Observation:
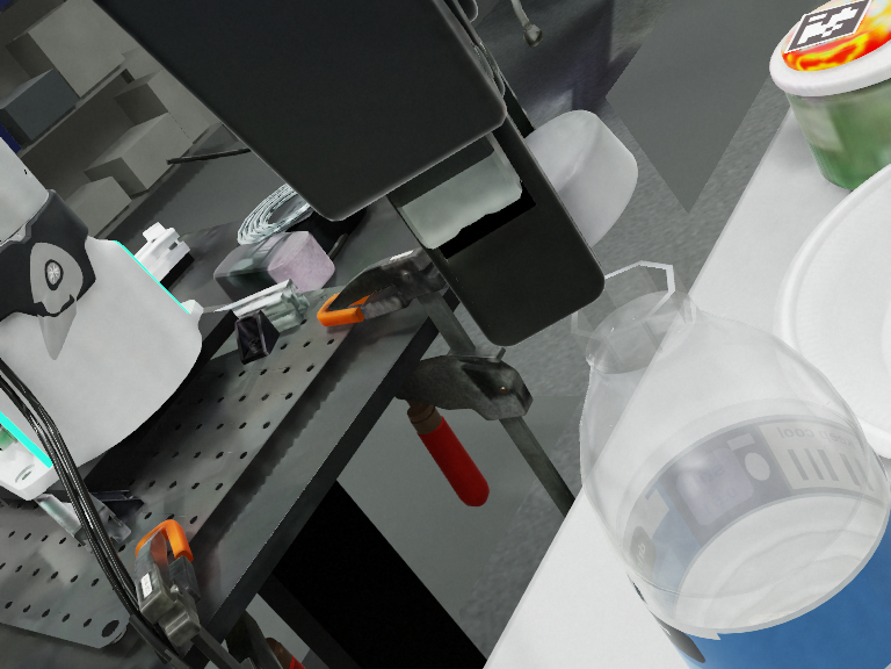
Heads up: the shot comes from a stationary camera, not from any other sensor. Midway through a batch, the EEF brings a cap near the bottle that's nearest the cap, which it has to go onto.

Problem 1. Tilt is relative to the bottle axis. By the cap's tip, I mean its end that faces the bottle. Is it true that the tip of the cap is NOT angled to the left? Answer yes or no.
yes
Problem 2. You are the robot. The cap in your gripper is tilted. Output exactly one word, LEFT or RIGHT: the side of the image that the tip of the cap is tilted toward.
RIGHT
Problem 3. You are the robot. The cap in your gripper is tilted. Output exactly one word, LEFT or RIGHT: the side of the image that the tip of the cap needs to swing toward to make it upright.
LEFT
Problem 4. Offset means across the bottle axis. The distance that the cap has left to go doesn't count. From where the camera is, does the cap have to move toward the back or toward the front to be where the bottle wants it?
back
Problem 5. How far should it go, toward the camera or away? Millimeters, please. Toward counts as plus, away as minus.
-15.7 mm
